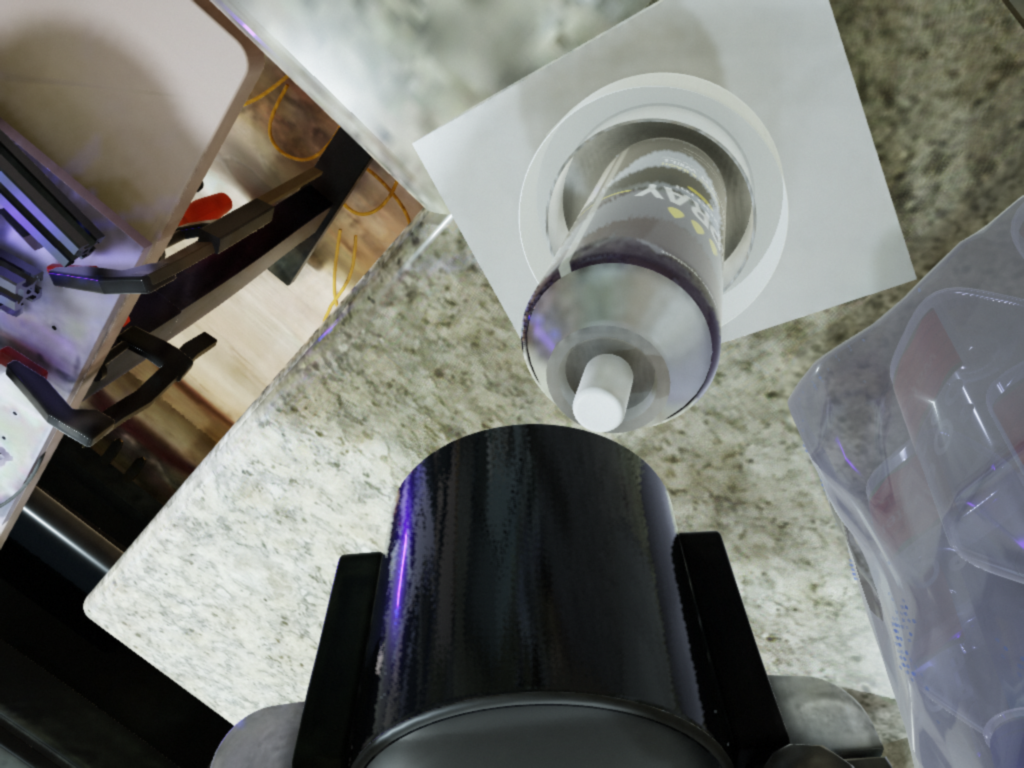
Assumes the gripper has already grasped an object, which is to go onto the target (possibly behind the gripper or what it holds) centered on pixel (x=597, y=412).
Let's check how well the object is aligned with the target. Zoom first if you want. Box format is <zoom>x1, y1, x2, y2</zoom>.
<zoom>320, 220, 780, 680</zoom>
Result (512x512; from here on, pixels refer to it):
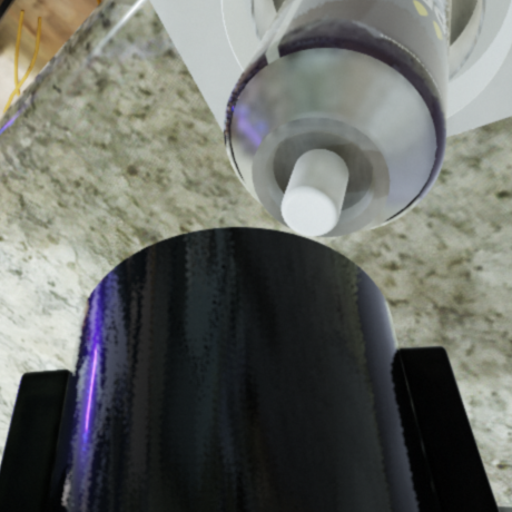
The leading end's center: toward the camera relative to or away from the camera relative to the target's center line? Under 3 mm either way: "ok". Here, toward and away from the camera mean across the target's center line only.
away
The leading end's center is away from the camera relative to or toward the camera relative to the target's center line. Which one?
away
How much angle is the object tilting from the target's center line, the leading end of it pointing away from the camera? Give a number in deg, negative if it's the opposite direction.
-1.4
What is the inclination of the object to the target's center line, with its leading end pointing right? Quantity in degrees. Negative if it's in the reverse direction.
-15.7
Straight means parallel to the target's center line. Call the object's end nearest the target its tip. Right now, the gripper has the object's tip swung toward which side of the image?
Left
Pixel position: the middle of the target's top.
(309, 214)
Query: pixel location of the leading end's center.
(235, 348)
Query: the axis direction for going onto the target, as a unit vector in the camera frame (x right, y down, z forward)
[0.26, -0.50, 0.83]
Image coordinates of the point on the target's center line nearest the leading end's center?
(270, 343)
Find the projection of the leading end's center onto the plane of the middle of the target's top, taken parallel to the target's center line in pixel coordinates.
(279, 220)
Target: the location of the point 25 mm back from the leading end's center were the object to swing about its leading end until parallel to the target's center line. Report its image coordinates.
(193, 468)
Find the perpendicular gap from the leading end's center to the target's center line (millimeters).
6.4 mm
